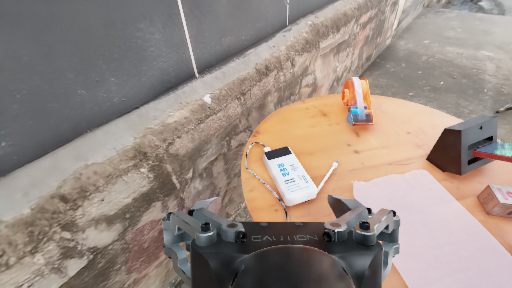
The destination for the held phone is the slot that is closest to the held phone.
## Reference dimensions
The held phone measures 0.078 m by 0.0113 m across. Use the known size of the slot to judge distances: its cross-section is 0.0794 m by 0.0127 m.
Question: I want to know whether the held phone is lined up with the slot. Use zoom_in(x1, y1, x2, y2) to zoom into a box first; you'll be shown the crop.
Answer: zoom_in(412, 100, 512, 200)
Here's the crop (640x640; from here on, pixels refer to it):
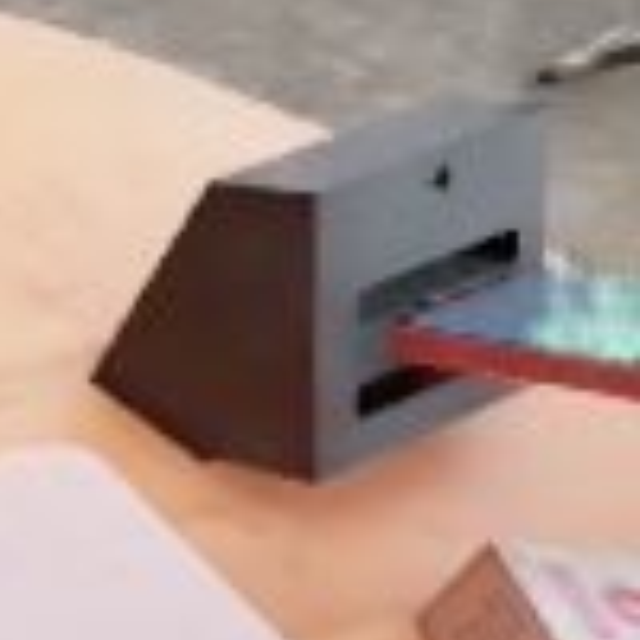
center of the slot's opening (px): [439, 275]
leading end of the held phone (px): [449, 308]
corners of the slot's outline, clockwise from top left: [357, 291], [519, 225], [517, 260], [357, 327]
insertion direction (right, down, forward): [-0.31, -0.18, 0.93]
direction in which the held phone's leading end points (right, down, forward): [-0.31, -0.17, 0.93]
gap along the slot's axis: 2.9 mm
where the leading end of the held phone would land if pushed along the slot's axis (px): [438, 306]
